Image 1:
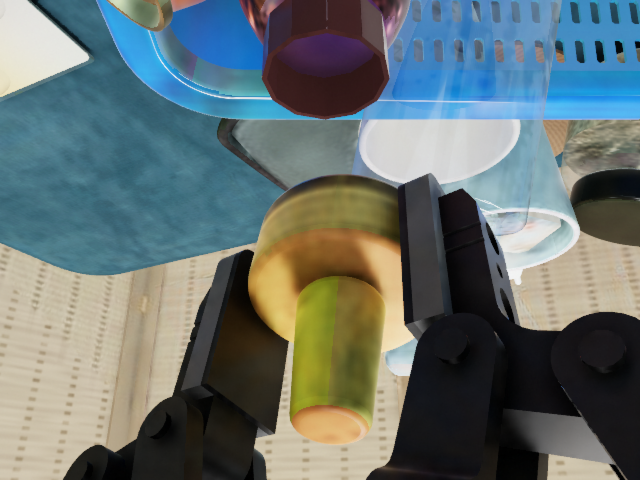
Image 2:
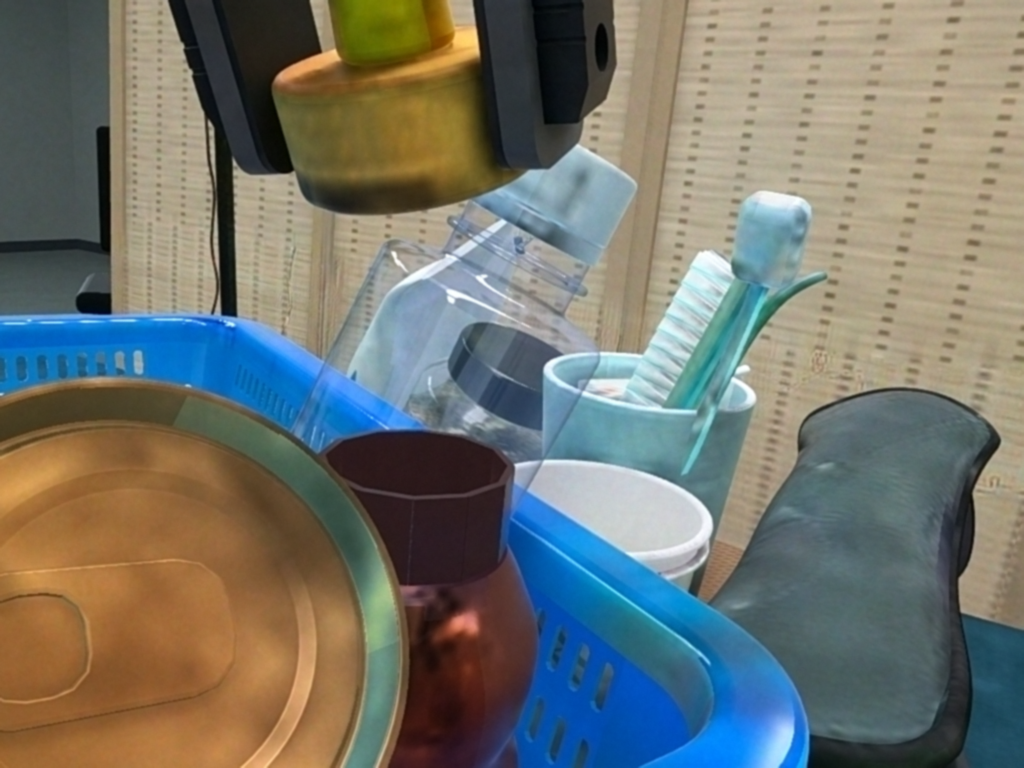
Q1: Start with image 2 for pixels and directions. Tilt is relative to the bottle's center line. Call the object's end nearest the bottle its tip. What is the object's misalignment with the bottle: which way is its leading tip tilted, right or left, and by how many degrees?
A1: Right, 15 degrees

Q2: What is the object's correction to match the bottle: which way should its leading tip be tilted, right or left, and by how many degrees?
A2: Left, 15 degrees

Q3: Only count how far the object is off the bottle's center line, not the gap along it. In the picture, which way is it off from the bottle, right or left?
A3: left

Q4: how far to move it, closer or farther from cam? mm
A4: closer, 4.0 mm

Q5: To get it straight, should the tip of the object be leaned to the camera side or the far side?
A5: Lean it 16° to the camera side.

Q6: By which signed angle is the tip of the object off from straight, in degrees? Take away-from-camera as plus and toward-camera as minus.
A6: +16°

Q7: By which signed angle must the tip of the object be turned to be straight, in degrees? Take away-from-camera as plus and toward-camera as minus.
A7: -16°
